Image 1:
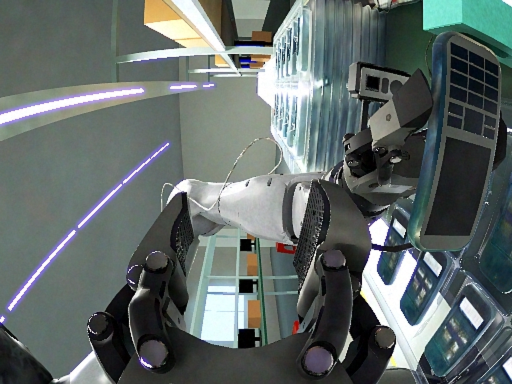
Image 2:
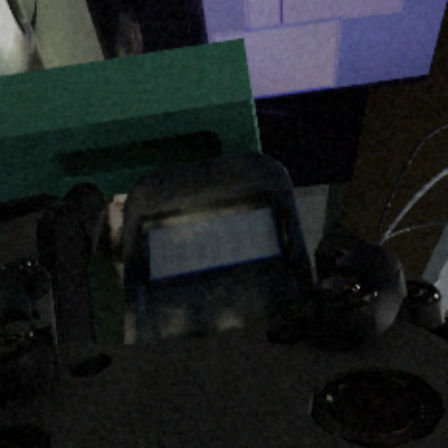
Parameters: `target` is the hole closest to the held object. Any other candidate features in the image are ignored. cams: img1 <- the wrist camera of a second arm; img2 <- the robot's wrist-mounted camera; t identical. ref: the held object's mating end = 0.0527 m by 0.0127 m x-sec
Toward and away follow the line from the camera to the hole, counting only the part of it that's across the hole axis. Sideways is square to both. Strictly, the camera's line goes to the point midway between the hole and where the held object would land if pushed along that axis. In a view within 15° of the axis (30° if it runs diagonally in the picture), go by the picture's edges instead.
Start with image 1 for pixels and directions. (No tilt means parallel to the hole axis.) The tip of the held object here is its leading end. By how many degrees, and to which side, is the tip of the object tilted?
4° to the left

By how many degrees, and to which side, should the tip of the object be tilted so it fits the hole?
4° to the right

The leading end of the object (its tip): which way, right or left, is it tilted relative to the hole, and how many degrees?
Left, 4°

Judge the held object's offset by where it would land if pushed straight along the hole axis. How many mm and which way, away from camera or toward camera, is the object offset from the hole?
18.6 mm toward the camera.

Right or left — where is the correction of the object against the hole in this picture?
Right

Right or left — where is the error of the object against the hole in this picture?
Left

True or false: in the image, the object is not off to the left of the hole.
False

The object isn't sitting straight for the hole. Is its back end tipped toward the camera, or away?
Toward

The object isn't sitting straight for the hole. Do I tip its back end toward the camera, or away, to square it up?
Away
